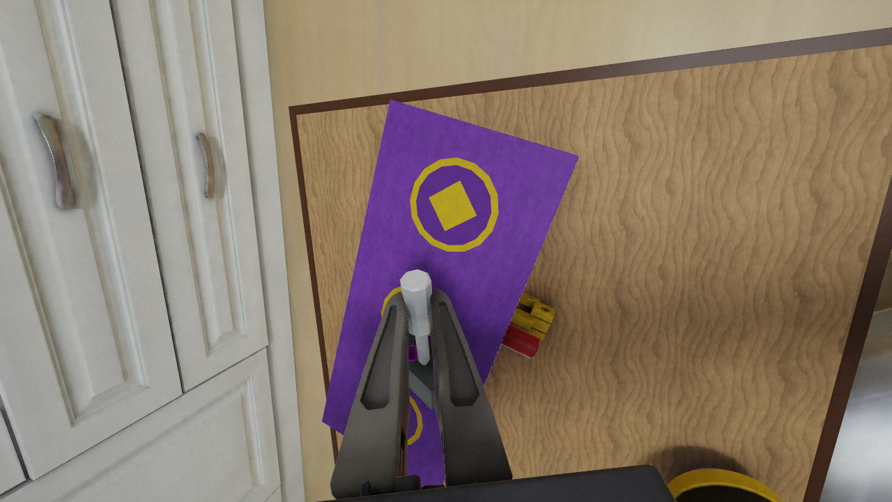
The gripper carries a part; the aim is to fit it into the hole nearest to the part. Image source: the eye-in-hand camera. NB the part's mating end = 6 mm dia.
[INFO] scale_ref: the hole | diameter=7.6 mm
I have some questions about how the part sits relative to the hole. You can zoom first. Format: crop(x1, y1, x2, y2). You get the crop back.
crop(380, 310, 480, 410)
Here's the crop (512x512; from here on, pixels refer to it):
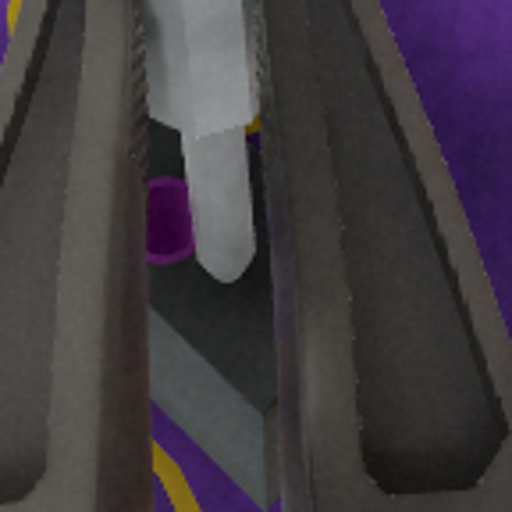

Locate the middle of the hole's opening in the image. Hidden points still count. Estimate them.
(164, 219)

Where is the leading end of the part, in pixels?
(227, 269)

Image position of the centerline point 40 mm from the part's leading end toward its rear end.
(201, 22)

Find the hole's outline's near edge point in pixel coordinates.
(167, 255)

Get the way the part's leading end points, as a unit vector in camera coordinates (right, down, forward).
[0.02, 0.76, 0.65]

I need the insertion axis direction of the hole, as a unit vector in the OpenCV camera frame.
[-0.03, 0.62, 0.79]

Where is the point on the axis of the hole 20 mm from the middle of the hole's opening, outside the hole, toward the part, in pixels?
(153, 141)

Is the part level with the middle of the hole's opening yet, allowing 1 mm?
Yes

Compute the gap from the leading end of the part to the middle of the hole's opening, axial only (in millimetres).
0.5 mm

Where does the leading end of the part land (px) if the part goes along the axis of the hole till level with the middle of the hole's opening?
(227, 271)

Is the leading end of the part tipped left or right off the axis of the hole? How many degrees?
Right, 1°

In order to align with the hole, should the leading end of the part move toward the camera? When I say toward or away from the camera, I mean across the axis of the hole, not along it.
No

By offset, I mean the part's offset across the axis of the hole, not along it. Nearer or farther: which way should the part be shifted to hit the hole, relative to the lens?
Farther

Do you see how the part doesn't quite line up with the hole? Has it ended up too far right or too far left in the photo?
It's ended up too far right.

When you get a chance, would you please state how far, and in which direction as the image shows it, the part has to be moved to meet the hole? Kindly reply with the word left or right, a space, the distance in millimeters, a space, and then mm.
left 6.0 mm

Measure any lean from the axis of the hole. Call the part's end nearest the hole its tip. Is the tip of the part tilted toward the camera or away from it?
toward
